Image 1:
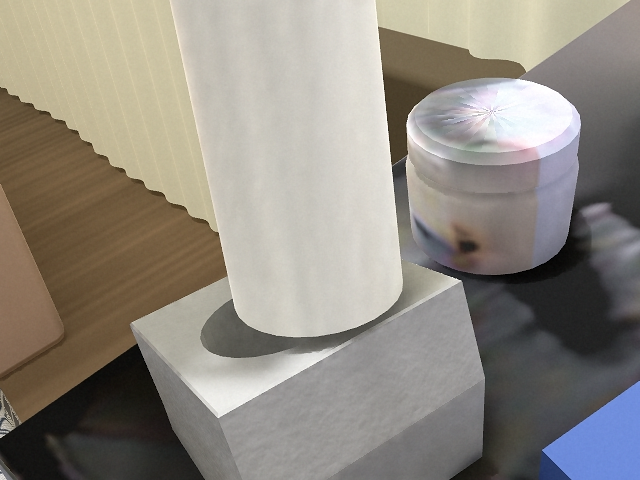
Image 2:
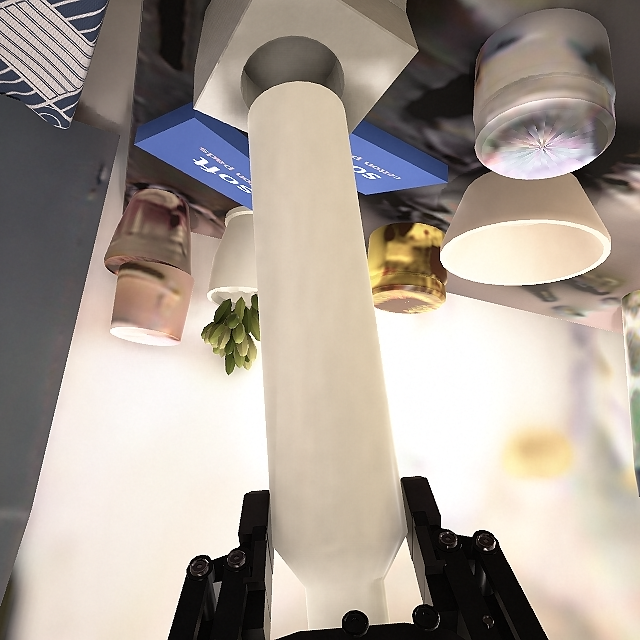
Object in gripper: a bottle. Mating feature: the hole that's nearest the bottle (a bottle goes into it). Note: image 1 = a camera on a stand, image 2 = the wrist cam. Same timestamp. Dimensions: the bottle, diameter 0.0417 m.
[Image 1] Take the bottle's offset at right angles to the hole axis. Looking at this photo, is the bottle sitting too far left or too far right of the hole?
It's sitting too far right.
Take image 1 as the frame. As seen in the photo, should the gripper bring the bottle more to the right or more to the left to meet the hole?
It should bring it more to the left.
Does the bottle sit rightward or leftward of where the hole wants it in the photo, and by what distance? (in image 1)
Rightward, 10.7 mm
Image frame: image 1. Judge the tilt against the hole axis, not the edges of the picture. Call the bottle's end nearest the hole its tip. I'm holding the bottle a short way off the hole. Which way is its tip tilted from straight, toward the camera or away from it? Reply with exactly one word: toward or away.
away
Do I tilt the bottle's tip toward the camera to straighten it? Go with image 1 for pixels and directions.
Yes.
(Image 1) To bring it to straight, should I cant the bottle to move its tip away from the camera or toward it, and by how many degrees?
Tip toward the camera, 5.4°
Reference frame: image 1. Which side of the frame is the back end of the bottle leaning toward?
Right
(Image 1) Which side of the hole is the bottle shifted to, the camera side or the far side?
The camera side, 6.7 mm.
